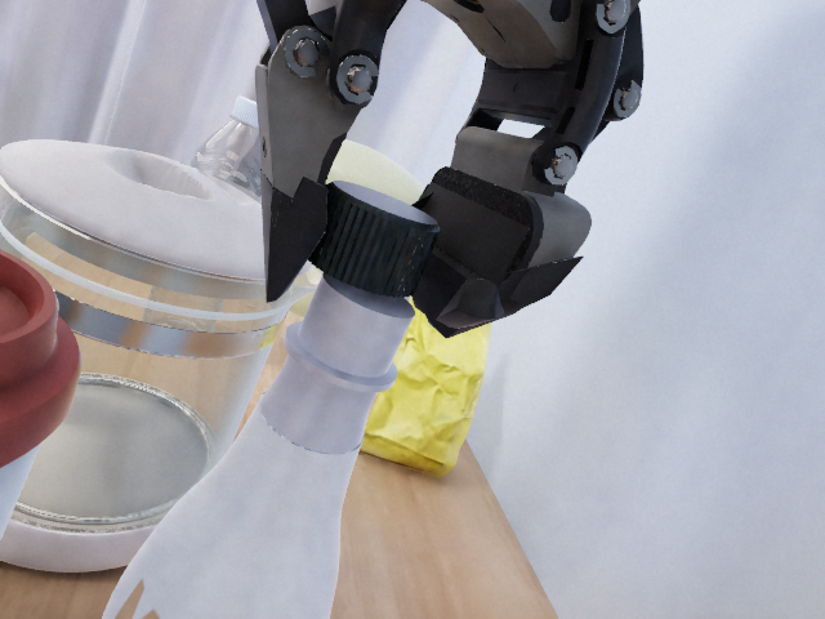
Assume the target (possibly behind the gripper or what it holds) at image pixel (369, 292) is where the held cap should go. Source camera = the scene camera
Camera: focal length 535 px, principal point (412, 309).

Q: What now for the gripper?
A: Swing the held cap's tail end 3.0° to the right, pivoting on its leading end. Move the held cap 4.7 mm to the right and 5.7 mm toward the viewer. Then slide it straight on.
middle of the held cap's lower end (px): (360, 270)
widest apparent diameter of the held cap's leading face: 119 px
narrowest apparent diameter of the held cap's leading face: 32 px
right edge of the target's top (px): (415, 313)
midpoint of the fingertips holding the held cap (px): (348, 308)
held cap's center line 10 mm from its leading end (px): (373, 236)
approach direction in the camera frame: [-0.42, 0.86, 0.27]
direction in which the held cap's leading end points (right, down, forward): [-0.37, 0.88, 0.30]
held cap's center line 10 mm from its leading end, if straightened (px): (375, 236)
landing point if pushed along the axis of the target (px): (356, 279)
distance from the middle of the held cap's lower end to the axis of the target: 7.4 mm
